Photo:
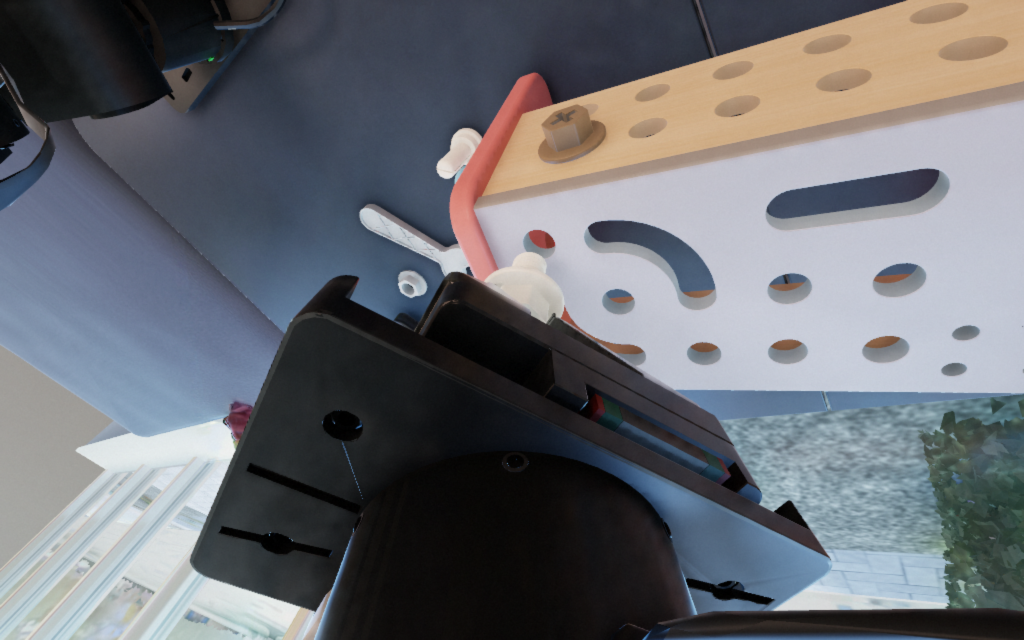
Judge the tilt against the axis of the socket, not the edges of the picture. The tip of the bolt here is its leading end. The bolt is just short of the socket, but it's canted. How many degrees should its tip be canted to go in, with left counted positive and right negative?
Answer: -7.9°
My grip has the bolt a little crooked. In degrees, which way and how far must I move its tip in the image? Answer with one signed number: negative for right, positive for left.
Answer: -7.9°
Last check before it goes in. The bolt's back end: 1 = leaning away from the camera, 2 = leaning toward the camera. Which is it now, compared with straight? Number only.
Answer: 2
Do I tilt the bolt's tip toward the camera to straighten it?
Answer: Yes.
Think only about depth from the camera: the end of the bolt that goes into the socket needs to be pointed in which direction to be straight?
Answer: Toward the camera
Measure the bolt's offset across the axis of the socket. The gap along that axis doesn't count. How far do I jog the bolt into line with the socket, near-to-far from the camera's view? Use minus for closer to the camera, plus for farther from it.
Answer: +3.0 mm
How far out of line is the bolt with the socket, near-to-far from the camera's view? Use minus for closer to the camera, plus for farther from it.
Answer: -3.0 mm
